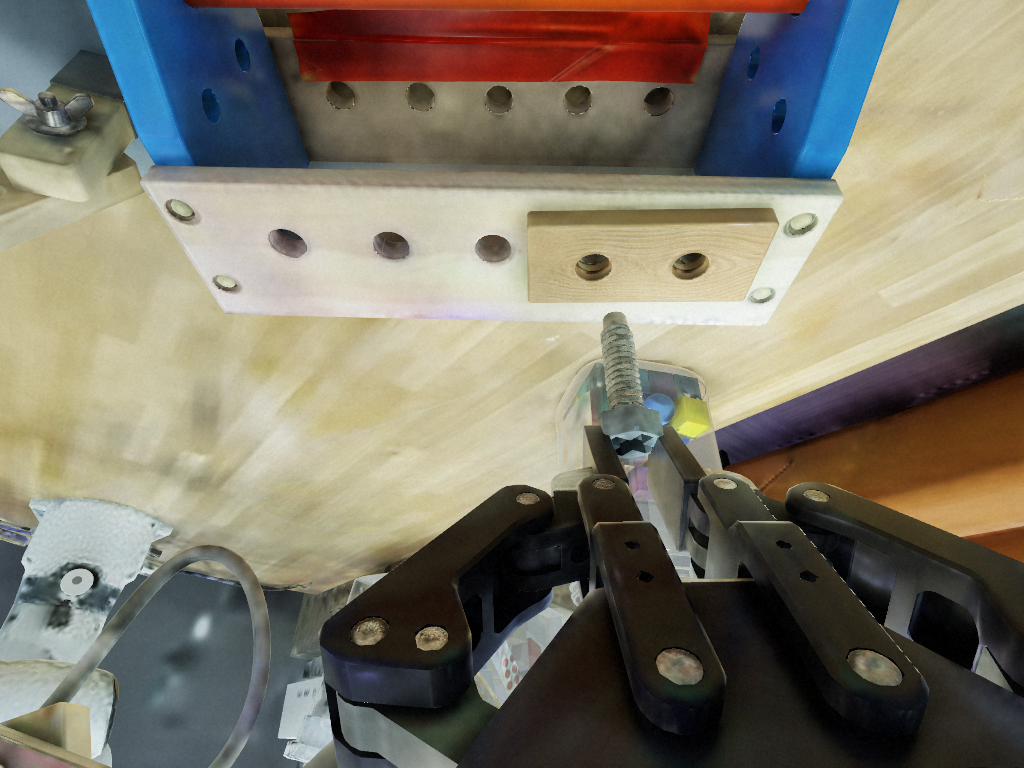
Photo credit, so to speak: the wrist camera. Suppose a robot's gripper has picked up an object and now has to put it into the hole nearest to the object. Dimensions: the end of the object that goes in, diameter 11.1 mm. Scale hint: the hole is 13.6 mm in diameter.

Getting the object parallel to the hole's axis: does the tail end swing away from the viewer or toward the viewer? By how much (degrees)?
1 deg toward
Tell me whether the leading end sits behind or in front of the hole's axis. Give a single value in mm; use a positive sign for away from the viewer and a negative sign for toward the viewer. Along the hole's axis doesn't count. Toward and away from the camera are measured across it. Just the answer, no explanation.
3.1
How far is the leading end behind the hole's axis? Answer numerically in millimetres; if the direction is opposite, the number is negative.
3.1
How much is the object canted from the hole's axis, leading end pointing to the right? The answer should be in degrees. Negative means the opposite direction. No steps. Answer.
-1
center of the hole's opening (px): (593, 268)
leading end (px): (614, 318)
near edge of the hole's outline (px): (591, 254)
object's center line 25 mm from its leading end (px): (621, 375)
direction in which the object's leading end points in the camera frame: [0.00, -0.84, 0.55]
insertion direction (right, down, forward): [0.02, -0.83, 0.56]
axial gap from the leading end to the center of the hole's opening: 23.3 mm
